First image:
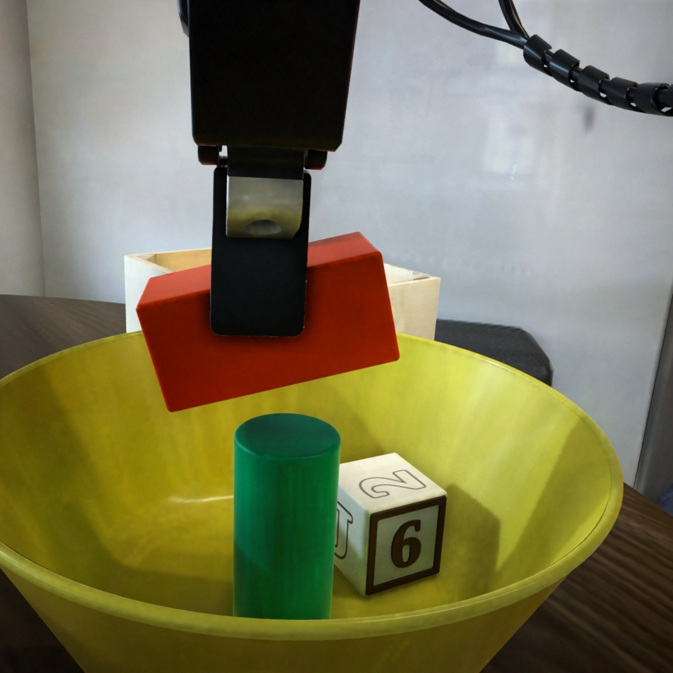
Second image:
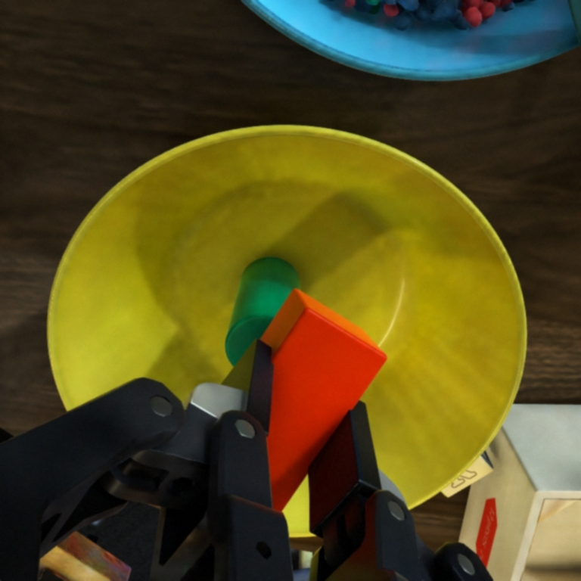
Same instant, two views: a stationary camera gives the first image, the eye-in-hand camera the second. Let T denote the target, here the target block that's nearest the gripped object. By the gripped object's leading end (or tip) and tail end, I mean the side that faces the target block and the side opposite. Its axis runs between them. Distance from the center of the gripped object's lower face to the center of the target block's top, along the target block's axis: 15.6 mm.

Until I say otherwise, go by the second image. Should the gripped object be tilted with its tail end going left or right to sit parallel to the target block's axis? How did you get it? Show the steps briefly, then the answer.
Leading end at [280, 380]
20 mm back along its center line: [287, 405]
If it were straight, that would be at [279, 418]
The difference has a component of 7.5 px right
At about 3.27 px/mm, that's 7.5 / 3.27 = 2.3 mm
Its tail end leans asin(2.3 / 20) = 7° that way, so its leading end points left
Answer: Left

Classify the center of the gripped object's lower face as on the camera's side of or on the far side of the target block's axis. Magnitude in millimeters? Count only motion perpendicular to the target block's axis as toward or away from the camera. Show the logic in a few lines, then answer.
The second image: leading end at [280, 380], target block at [263, 349]
The first image: leading end at [282, 368], target block at [288, 433]
Let g be the gap along the axis, d the offset away from the second image's camera, and s the offset to the right in the second image
s ≈ 7.1 mm
In the second image it looks 9.9 mm out along the axis: 0.53 g + 0.85 d - 0.03 s = 9.9
In the first image it looks 17.1 mm out along the axis: 0.9 g + 0.25 d + 0.36 s = 17.1
Solving: g = 15.5 mm, d = 2.2 mm
Answer: Far side, 2.2 mm

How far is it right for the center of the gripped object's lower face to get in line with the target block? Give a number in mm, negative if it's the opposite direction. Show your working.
Leading end at [280, 380], target block at [263, 349]
Gap along the axis ≈ 15.6 mm
Pushed straight on, it lands at [282, 355]
Its miss has a component of 19.2 px right
Scale that way ≈ 2.71 px/mm
Offset = 19.2 / 2.71 = 7.1 mm
Answer: -7.1

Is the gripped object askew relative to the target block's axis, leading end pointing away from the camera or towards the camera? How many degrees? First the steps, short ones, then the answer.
Leading end at [280, 380]
20 mm back along its center line: [287, 405]
If it were straight, that would be at [279, 418]
The difference has a component of 12.0 px towards the camera
At about 2.64 px/mm, that's 12.0 / 2.64 = 4.5 mm
Its tail end leans asin(4.5 / 20) = 13° that way, so its leading end points away from the camera
Answer: Away, 13°
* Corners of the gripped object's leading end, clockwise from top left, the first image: [177, 374], [378, 327], [401, 362], [169, 417]
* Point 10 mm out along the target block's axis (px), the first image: [289, 398]
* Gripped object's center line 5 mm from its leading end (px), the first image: [278, 352]
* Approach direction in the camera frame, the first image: [-0.06, 0.95, 0.30]
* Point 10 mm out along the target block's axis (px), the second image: [261, 364]
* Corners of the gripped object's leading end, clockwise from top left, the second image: [293, 285], [363, 329], [269, 467], [198, 431]
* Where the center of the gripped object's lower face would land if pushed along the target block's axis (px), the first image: [280, 421]
